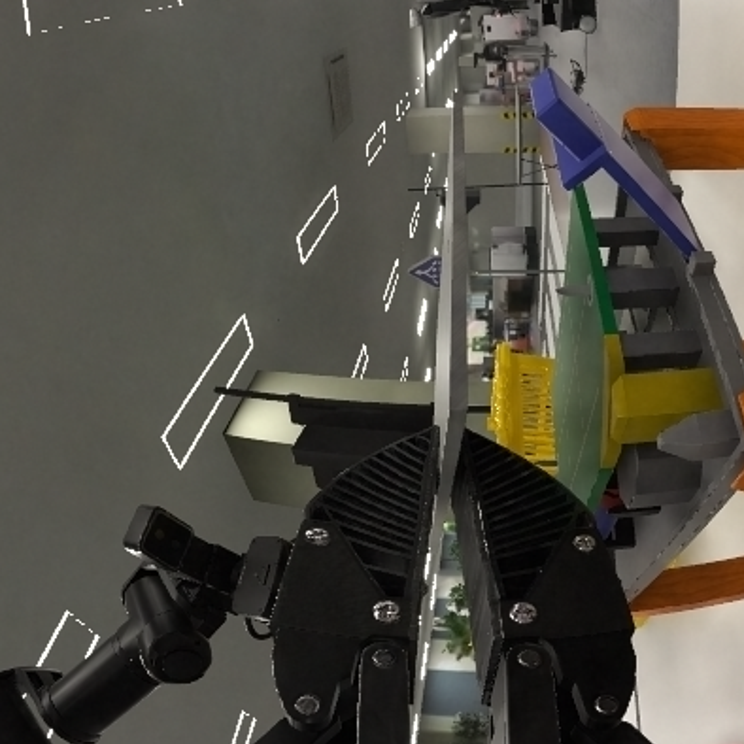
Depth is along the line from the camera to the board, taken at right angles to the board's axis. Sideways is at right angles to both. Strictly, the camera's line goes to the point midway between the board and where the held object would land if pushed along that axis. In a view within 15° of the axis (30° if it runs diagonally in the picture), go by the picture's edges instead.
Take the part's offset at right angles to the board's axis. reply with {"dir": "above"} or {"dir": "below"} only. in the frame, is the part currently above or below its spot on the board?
{"dir": "above"}
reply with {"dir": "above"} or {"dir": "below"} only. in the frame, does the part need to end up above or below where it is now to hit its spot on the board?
{"dir": "below"}
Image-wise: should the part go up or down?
Down
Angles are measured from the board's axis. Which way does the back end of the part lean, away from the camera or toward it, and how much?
Toward the camera, 7.6 degrees.
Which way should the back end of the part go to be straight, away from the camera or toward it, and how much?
Away from the camera, 7.6 degrees.
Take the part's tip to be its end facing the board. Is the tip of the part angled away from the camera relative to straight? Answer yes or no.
yes
